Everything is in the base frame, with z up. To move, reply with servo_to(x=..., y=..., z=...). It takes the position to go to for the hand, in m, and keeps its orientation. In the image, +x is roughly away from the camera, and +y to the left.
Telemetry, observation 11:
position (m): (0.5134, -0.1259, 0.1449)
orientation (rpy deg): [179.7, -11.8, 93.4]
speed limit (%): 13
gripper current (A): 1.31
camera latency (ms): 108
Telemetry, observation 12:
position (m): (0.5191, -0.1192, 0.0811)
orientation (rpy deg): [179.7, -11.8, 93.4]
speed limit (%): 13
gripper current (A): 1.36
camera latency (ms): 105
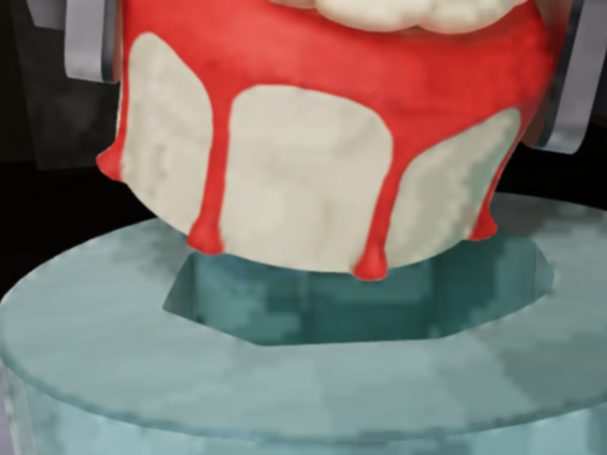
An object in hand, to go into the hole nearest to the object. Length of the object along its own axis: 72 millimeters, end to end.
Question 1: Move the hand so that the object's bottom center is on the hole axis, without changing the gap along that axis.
servo_to(x=0.5208, y=-0.1271, z=0.0811)

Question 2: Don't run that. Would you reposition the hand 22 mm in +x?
servo_to(x=0.5411, y=-0.1192, z=0.0811)

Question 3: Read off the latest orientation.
[179.7, -11.8, 93.4]

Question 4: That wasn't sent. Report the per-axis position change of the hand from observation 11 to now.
(0.0057, 0.0067, -0.0638)
